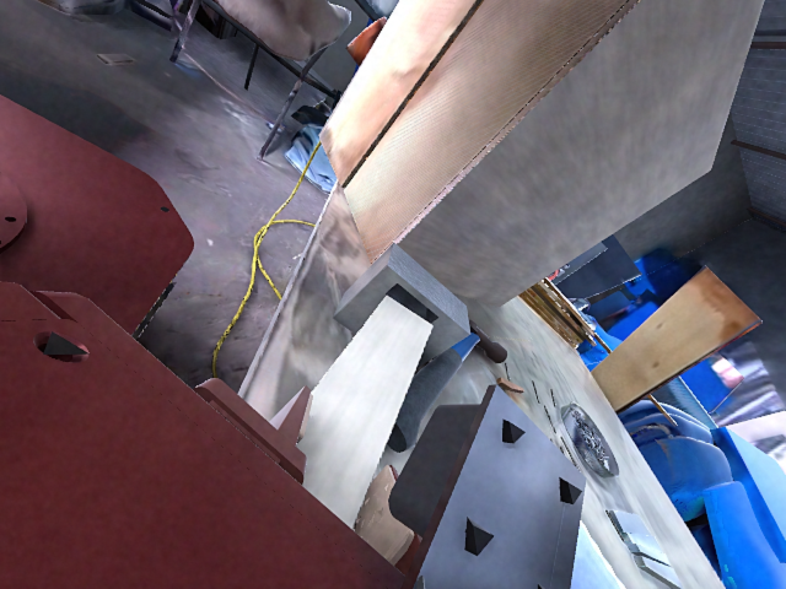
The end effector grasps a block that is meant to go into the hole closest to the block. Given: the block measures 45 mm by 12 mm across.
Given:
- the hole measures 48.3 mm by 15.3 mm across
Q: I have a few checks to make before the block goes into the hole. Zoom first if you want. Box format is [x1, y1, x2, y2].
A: [160, 189, 560, 589]
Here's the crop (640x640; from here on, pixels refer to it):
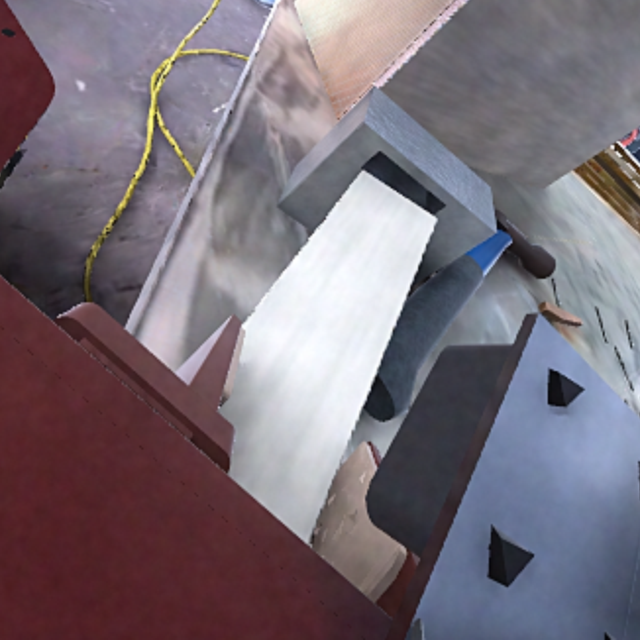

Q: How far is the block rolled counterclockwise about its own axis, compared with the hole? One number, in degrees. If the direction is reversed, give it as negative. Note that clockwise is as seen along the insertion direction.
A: 15

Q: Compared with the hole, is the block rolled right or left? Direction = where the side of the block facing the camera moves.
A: left

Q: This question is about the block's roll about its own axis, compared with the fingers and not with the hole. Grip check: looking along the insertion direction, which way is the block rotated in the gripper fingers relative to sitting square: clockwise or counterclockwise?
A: Counterclockwise

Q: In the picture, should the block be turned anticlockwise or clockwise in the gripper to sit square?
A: clockwise

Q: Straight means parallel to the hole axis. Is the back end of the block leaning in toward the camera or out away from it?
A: toward

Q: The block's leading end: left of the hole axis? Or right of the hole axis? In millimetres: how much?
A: 3.7 mm left

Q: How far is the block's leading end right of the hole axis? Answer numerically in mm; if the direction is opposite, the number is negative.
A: -3.7

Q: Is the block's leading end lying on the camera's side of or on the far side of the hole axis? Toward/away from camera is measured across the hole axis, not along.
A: far side

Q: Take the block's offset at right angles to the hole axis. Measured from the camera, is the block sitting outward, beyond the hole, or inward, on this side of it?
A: Outward
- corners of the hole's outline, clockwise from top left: [360, 167], [379, 150], [447, 205], [426, 220]
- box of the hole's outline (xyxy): [360, 150, 447, 220]
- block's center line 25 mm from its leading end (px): [378, 229]
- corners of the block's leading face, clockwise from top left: [363, 169], [438, 218], [426, 232], [353, 185]
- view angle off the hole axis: 37°
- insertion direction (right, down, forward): [0.13, -0.56, 0.82]
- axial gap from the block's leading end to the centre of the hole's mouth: 9.5 mm
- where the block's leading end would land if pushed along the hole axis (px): [396, 190]
